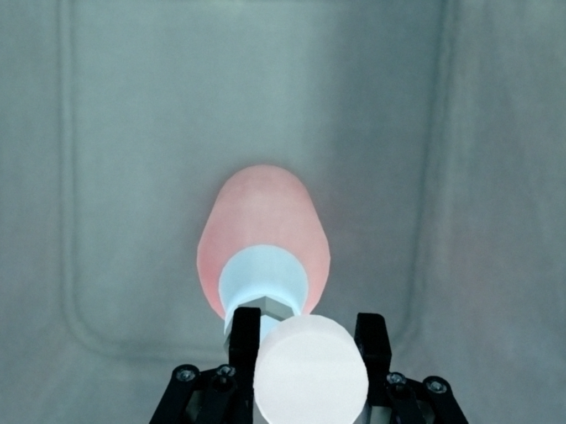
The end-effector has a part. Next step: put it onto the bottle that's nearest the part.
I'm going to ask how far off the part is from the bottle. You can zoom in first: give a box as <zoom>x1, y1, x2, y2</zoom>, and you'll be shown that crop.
<zoom>190, 124, 490, 424</zoom>
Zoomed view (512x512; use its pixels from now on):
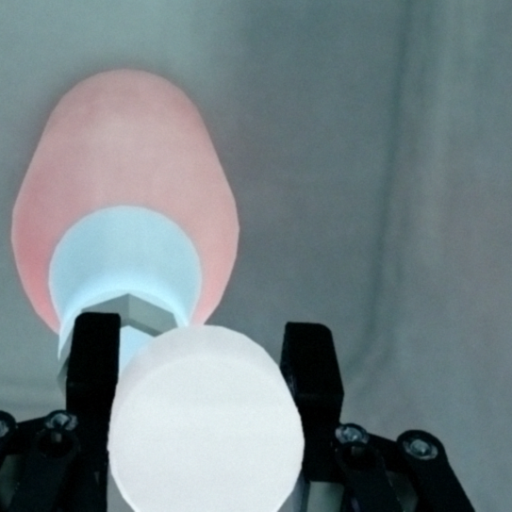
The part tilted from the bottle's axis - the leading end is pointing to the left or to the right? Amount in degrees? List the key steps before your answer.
Leading end at [201, 412]
10 mm back along its center line: [204, 433]
If it were straight, that would be at [206, 442]
The difference has a component of 1.0 px to the left
At about 6.36 px/mm, that's 1.0 / 6.36 = 0.2 mm
Its rear end leans asin(0.2 / 10) = 1° that way, so its leading end points to the right
Final answer: right, 1 degree
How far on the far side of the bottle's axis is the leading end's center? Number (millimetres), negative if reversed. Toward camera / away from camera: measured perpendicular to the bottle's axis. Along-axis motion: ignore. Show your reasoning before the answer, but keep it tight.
Leading end at [201, 412], bottle at [124, 382]
Gap along the axis ≈ 15.0 mm
Pushed straight on, it lands at [195, 374]
Its miss has a component of 2.0 px nearer to the camera
Scale that way ≈ 5.14 px/mm
Offset = 2.0 / 5.14 = 0.4 mm
Final answer: -0.4
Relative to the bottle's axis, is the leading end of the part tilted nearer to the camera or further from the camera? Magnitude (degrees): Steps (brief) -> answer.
If it were straight, the part would be seen about 27° from end-on
It's seen about 19° from end-on
Its rear end leans 27 - 19 = 8° nearer to the camera, so its leading end points further from the camera
Final answer: further, 8 degrees
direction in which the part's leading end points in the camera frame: [-0.01, -0.07, 1.00]
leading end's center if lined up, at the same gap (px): [124, 421]
